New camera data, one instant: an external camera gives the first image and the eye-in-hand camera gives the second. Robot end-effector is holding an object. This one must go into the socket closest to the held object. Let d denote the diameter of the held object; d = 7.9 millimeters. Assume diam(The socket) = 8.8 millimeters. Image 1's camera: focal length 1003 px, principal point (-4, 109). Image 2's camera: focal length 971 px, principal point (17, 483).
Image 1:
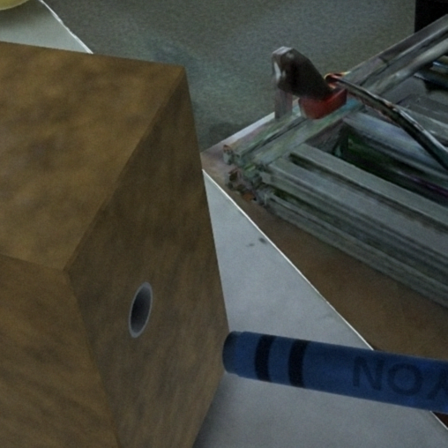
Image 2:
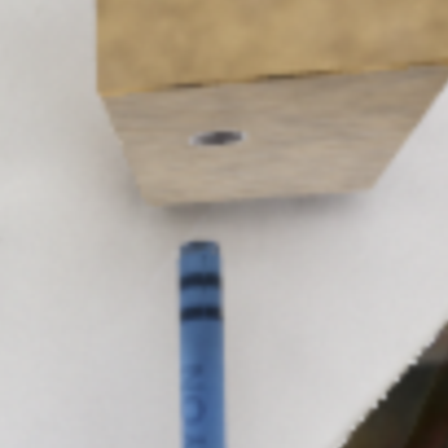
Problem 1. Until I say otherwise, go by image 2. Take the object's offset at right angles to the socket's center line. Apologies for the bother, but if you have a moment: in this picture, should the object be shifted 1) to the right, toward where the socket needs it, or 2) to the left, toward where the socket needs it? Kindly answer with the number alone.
1
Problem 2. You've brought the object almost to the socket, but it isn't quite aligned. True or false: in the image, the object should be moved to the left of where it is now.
False
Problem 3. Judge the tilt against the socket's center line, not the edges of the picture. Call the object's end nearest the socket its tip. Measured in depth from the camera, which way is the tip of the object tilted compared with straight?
Away from the camera
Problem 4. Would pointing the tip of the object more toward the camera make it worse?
No
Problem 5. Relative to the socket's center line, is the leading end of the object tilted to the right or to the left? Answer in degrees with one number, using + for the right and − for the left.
-1
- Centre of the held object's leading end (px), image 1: (229, 351)
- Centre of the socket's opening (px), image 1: (140, 309)
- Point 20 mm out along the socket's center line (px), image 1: (244, 338)
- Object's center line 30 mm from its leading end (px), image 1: (408, 381)
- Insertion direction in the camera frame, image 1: [-0.84, -0.15, 0.52]
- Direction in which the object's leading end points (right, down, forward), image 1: [-0.79, -0.01, 0.61]
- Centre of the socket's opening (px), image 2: (217, 138)
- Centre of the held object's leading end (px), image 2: (199, 245)
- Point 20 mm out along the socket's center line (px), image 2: (218, 253)
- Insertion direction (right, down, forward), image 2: [-0.03, -1.00, -0.09]
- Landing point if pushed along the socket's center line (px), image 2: (197, 140)
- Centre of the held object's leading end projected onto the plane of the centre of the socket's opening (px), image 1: (133, 324)
